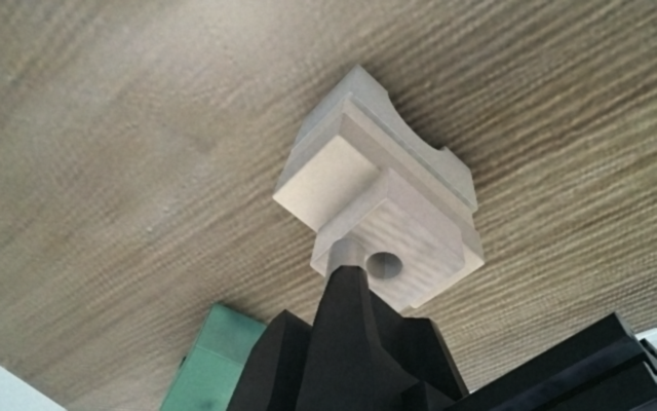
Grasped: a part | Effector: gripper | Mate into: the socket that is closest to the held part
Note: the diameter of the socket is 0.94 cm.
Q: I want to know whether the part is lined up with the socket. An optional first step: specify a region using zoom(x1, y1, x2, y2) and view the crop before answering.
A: zoom(280, 170, 450, 340)
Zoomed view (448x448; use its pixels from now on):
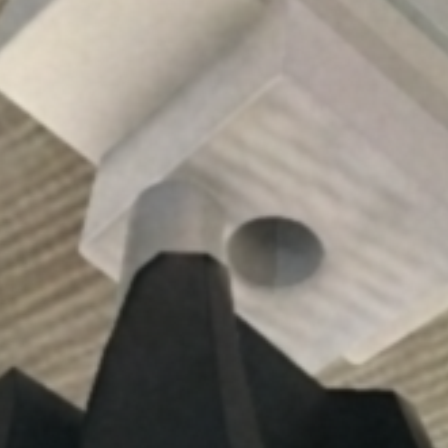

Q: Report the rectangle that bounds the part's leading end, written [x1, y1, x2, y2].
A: [129, 178, 224, 255]

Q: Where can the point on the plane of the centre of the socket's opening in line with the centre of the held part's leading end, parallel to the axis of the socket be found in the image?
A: [178, 204]

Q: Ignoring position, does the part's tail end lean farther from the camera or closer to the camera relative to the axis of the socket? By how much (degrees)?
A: 3.0° closer

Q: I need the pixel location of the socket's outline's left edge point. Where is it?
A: [225, 252]

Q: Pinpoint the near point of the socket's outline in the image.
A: [279, 219]

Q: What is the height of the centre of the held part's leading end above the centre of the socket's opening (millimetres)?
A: 2.0

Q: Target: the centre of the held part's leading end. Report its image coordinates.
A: [177, 217]

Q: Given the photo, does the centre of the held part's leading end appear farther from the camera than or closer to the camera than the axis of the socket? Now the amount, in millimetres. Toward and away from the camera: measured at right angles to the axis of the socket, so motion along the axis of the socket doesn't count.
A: 5.4 mm closer

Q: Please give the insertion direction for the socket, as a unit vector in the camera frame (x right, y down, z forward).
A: [0.13, -0.55, 0.83]

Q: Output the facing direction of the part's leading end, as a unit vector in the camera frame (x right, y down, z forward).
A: [0.09, -0.51, 0.86]

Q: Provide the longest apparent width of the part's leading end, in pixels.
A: 95

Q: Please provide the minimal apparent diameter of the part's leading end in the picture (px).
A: 76

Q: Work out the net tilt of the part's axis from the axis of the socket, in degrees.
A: 3.5
